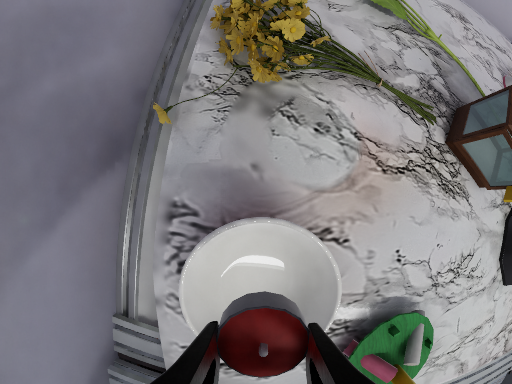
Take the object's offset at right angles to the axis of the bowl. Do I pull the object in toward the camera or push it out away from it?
Push it out away from the camera, 13.8 mm.
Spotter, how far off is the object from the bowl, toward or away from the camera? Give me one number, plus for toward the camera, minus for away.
+13.8 mm
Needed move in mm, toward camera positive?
-13.8 mm
